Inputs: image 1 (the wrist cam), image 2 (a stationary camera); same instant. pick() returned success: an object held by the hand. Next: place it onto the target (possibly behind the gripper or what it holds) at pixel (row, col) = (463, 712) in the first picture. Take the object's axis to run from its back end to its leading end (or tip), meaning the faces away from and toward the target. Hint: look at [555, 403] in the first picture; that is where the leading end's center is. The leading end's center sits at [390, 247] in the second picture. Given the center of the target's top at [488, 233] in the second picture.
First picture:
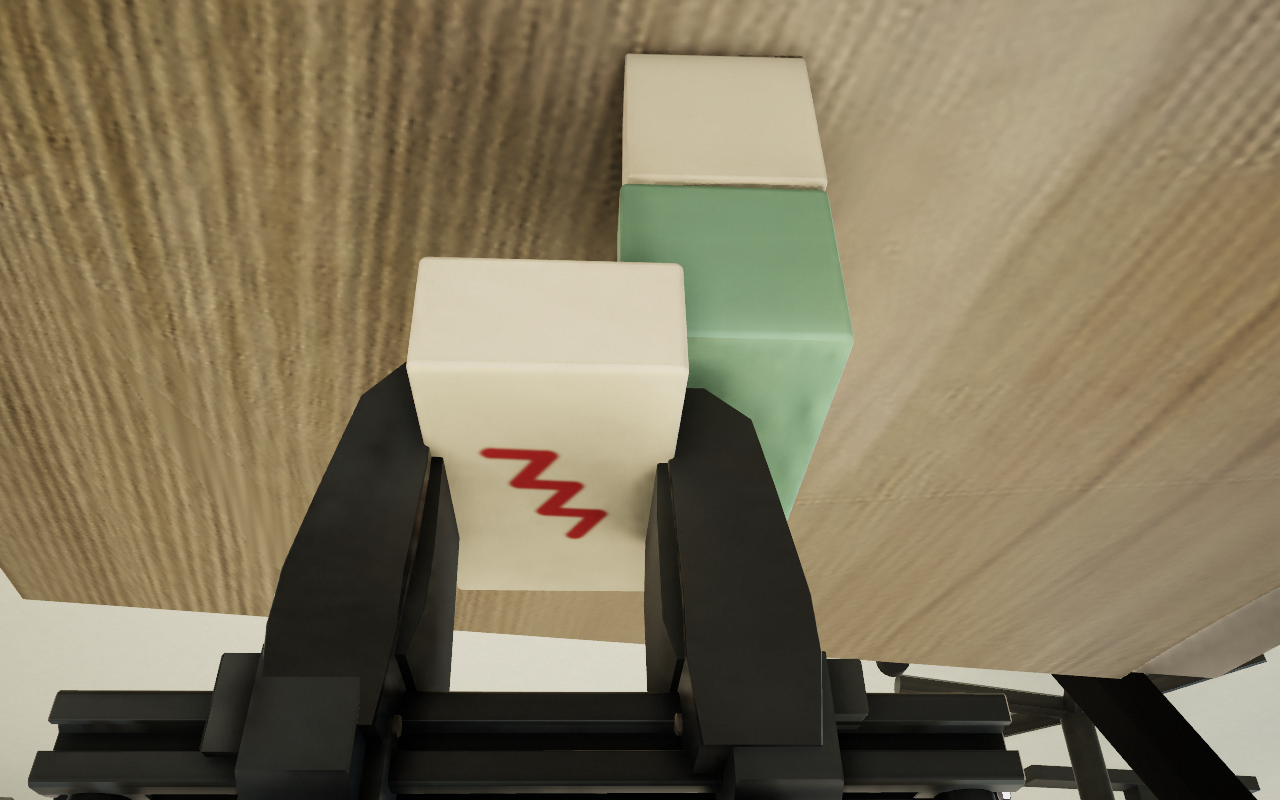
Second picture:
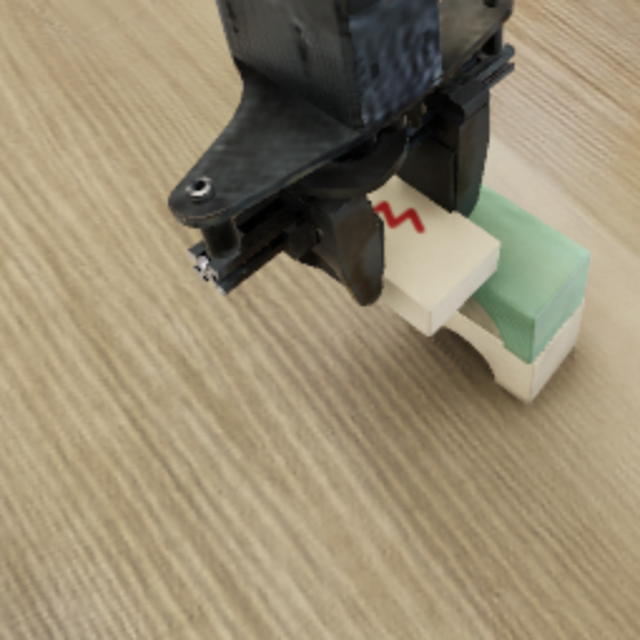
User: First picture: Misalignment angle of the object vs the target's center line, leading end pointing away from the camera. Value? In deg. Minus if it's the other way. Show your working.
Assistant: If it were straight, the object would be seen about 55° from end-on
It's seen about 58° from end-on
Its back end leans 58 - 55 = 3° away from the camera, so its leading end points towards the camera
=> -3

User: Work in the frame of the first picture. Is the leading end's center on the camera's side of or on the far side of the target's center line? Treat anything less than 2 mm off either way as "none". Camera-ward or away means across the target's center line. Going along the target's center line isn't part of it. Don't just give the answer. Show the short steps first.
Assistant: The first picture: leading end at [555, 403], target at [712, 463]
The second picture: leading end at [390, 247], target at [488, 233]
Let g be the gap along the axis, d the offset away from the first picture's camera, and s the offset to the right in the first picture
s ≈ -22.2 mm
In the first picture it looks -9.4 mm out along the axis: 0.85 g + 0.52 d + 0.04 s = -9.4
In the second picture it looks -29.2 mm across the axis (right is positive): 0.83 d + 0.56 s = -29.2
Solving: g = 2.3 mm, d = -20.2 mm
=> Camera's side

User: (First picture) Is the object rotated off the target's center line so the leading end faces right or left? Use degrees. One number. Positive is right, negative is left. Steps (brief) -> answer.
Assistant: Leading end at [555, 403]
10 mm back along its center line: [554, 468]
If it were straight, that would be at [553, 467]
The difference has a component of 0.2 px right
At about 7.74 px/mm, that's 0.2 / 7.74 = 0.0 mm
Its back end leans asin(0.0 / 10) = 0° that way
=> 0

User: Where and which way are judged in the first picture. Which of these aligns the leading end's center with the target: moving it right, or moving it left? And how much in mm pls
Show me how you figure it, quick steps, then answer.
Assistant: Leading end at [555, 403], target at [712, 463]
Gap along the axis ≈ 2.5 mm
Pushed straight on, it lands at [556, 388]
Its miss has a component of 153.6 px left
Scale that way ≈ 6.92 px/mm
Offset = 153.6 / 6.92 = 22.2 mm
=> 22.2 mm right
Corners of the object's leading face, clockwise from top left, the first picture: [418, 253], [687, 260], [648, 505], [464, 503]
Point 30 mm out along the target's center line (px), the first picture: [725, 652]
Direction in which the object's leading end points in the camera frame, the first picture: [-0.02, -0.84, 0.54]
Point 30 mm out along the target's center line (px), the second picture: [491, 173]
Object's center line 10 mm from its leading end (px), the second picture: [389, 227]
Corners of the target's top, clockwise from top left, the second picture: [381, 215], [448, 159], [593, 251], [534, 320]
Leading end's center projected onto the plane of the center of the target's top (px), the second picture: [390, 251]
